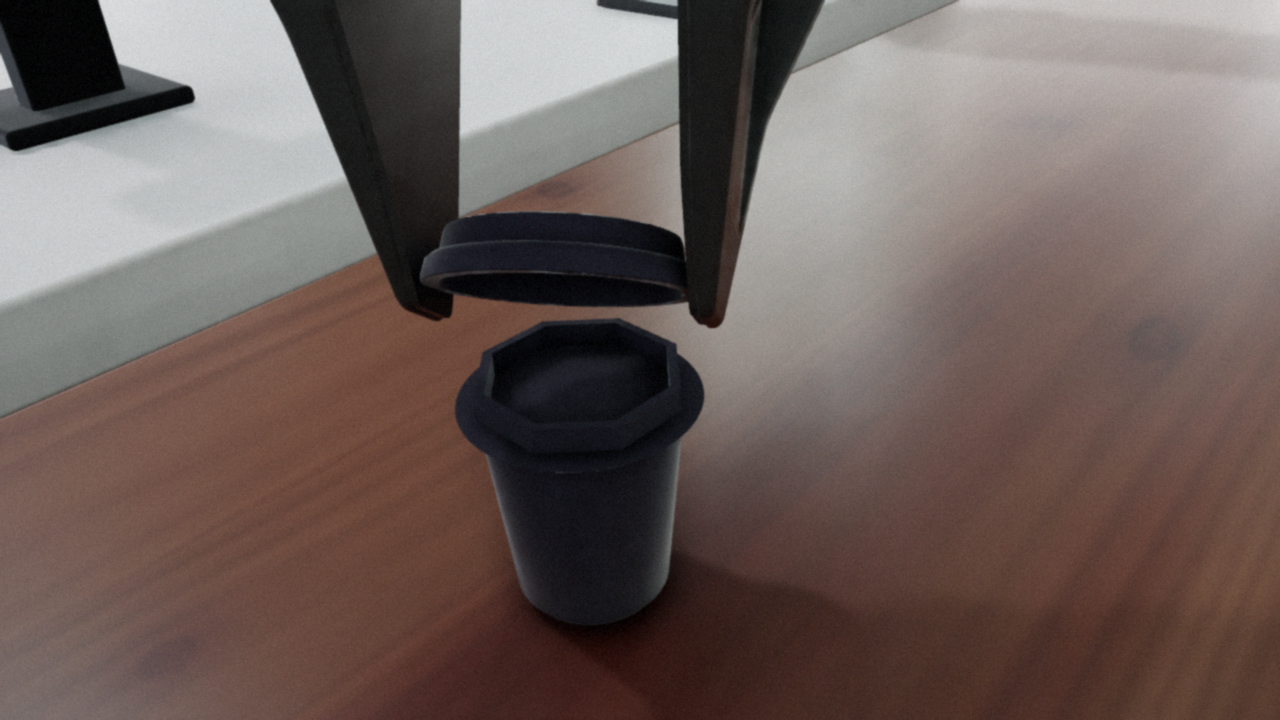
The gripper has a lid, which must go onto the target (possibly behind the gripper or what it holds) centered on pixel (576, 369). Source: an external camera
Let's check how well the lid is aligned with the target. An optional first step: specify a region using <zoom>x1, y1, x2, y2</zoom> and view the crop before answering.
<zoom>340, 60, 770, 490</zoom>
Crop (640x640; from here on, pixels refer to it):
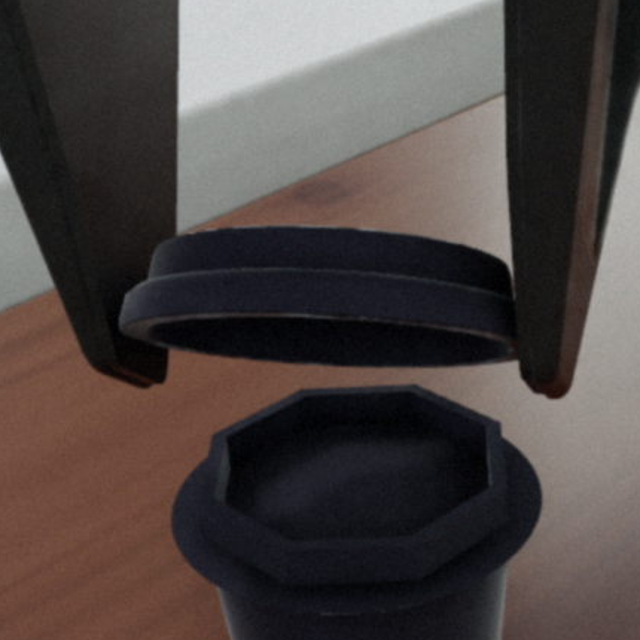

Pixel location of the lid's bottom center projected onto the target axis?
(341, 321)

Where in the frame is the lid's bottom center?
(330, 343)

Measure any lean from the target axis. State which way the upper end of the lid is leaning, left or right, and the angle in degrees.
Right, 7 degrees

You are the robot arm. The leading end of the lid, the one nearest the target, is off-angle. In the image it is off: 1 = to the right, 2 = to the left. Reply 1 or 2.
2

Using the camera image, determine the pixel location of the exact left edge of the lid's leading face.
(121, 333)

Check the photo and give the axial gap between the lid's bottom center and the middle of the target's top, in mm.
14.8

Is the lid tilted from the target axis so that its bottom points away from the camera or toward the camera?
toward

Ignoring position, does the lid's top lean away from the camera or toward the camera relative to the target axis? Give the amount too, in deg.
35 degrees away

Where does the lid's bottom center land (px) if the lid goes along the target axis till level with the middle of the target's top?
(342, 485)

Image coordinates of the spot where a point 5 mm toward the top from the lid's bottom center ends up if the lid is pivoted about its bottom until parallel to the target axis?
(325, 292)

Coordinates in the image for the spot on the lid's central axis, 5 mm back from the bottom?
(332, 287)

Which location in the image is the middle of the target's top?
(352, 460)

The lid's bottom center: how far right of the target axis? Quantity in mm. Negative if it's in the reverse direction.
-1.1

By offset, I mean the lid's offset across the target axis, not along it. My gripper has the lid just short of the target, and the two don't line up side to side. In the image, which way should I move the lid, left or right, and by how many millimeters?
Right, 1.1 mm

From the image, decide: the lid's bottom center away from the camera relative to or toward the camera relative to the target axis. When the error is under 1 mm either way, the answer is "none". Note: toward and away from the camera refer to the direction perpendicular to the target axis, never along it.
toward
